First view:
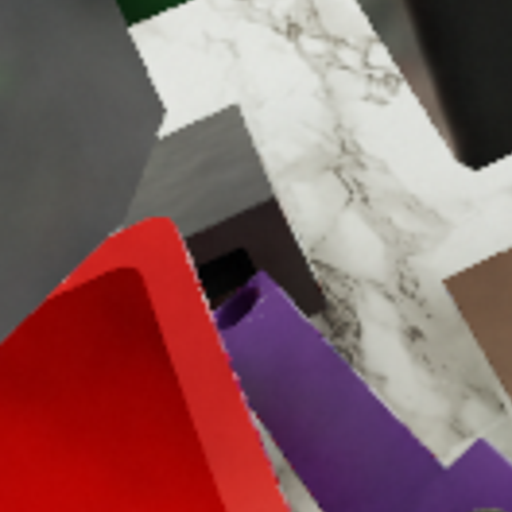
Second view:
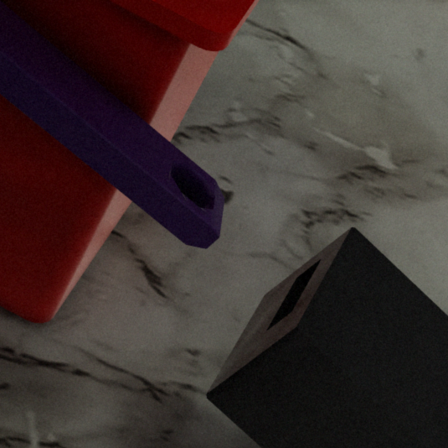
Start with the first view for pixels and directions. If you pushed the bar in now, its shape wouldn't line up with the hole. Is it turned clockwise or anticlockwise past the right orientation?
It's turned anticlockwise past it.
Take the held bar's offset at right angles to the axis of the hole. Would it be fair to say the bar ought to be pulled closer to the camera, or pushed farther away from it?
pushed
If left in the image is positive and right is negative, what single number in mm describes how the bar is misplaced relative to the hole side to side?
-3 mm
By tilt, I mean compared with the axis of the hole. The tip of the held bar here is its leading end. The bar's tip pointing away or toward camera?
away
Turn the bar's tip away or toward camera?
toward
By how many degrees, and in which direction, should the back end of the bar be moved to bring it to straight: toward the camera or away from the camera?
5°, away from the camera
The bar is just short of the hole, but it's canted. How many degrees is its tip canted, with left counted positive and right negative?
+8°
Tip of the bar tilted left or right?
Left
